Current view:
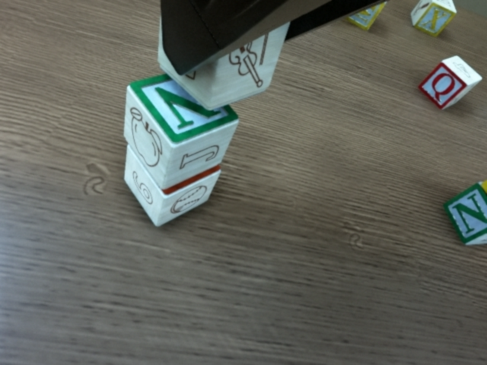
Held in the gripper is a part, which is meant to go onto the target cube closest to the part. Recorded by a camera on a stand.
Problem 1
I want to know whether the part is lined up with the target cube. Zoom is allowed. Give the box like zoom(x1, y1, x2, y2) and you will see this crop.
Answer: zoom(90, 0, 330, 240)
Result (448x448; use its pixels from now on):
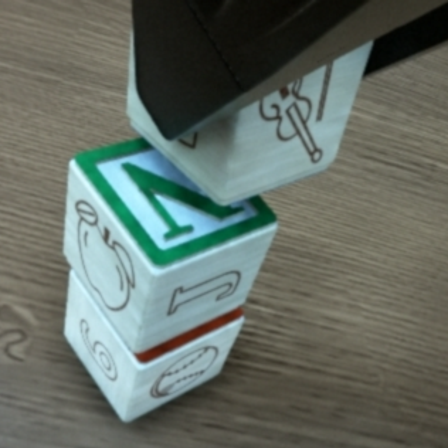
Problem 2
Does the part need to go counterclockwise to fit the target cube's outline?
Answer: No
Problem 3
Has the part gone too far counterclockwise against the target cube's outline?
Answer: Yes
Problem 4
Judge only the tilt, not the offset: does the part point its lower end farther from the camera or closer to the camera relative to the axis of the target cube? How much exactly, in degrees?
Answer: Closer, 7°
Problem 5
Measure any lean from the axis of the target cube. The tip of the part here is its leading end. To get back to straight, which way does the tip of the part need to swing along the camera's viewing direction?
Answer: Away from the camera
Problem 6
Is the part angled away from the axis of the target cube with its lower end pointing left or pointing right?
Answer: Right
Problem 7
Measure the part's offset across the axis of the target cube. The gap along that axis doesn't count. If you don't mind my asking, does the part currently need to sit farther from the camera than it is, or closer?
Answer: closer
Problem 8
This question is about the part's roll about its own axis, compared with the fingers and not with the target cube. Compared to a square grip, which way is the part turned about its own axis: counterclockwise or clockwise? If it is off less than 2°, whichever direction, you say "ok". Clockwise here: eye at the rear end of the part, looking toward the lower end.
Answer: ok
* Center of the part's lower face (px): [231, 145]
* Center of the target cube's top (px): [179, 188]
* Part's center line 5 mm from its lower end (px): [235, 123]
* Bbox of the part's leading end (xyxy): [125, 94, 331, 209]
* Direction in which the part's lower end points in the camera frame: [-0.23, 0.65, 0.73]
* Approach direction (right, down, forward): [-0.31, 0.53, 0.79]
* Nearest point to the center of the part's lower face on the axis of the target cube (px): [183, 170]
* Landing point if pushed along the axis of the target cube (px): [225, 162]
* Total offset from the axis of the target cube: 13 mm
